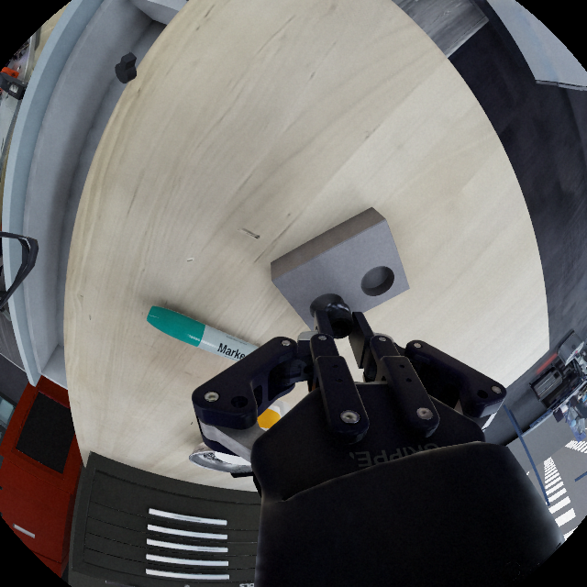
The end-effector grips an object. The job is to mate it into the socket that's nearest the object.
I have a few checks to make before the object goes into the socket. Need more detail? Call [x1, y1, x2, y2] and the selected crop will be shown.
[290, 270, 390, 370]
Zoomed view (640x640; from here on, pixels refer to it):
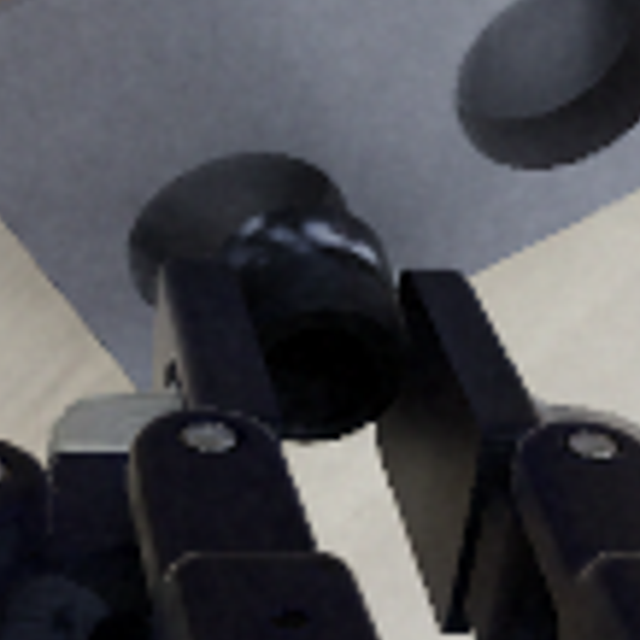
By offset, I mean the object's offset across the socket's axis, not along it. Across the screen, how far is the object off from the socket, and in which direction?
5 mm to the right
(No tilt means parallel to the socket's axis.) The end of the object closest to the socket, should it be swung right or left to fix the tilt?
It should be swung left.
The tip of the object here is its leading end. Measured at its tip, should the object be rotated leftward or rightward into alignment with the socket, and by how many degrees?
Leftward, 5°
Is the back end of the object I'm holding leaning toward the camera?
Yes.
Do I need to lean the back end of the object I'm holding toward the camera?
No.
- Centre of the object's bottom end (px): (299,280)
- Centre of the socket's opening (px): (239,244)
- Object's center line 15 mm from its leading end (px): (314,367)
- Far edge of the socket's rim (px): (265,321)
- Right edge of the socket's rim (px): (348,207)
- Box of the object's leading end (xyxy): [207, 205, 389, 351]
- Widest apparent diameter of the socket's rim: 228 px
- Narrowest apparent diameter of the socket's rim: 167 px
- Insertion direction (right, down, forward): [-0.10, -0.60, 0.80]
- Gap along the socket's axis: 8 mm
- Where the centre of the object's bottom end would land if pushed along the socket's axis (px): (283,235)
